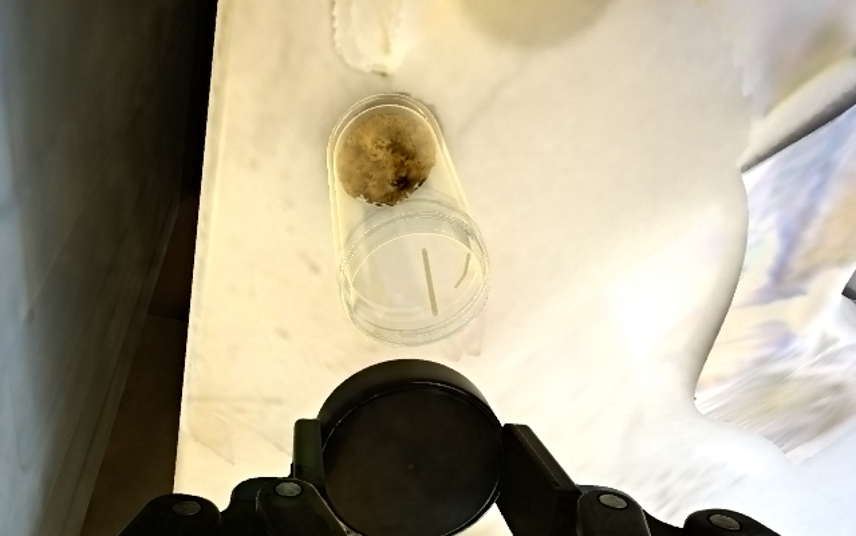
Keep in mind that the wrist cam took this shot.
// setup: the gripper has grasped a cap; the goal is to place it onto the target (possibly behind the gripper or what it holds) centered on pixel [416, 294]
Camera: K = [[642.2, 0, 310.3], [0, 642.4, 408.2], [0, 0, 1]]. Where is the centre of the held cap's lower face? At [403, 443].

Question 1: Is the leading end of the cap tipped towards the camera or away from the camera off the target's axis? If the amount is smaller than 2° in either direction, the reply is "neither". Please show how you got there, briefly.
Leading end at [403, 443]
10 mm back along its center line: [408, 462]
If it were straight, that would be at [406, 471]
The difference has a component of 7.7 px towards the camera
At about 2.48 px/mm, that's 7.7 / 2.48 = 3.1 mm
Its rear end leans asin(3.1 / 10) = 18° that way, so its leading end points away from the camera
Answer: away

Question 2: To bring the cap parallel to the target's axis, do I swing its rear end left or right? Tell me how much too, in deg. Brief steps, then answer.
Leading end at [403, 443]
10 mm back along its center line: [408, 462]
If it were straight, that would be at [406, 471]
The difference has a component of 3.3 px right
At about 3.87 px/mm, that's 3.3 / 3.87 = 0.9 mm
Its rear end leans asin(0.9 / 10) = 5° that way, so its leading end points left
Answer: 5° left

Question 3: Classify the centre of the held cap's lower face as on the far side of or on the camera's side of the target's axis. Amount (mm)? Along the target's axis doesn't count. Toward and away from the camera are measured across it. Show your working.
Leading end at [403, 443], target at [416, 294]
Gap along the axis ≈ 43.9 mm
Pushed straight on, it lands at [388, 342]
Its miss has a component of 42.4 px away from the camera
Scale that way ≈ 2.57 px/mm
Offset = 42.4 / 2.57 = 16.5 mm
Answer: 16.5 mm to the far side

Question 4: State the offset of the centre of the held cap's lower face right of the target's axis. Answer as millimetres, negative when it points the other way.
-10.8
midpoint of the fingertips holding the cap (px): [405, 449]
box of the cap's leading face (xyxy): [311, 358, 494, 518]
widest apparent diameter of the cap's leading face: 185 px
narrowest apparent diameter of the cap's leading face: 159 px
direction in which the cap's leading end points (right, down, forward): [-0.01, -0.43, 0.90]
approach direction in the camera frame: [0.00, -0.70, 0.71]
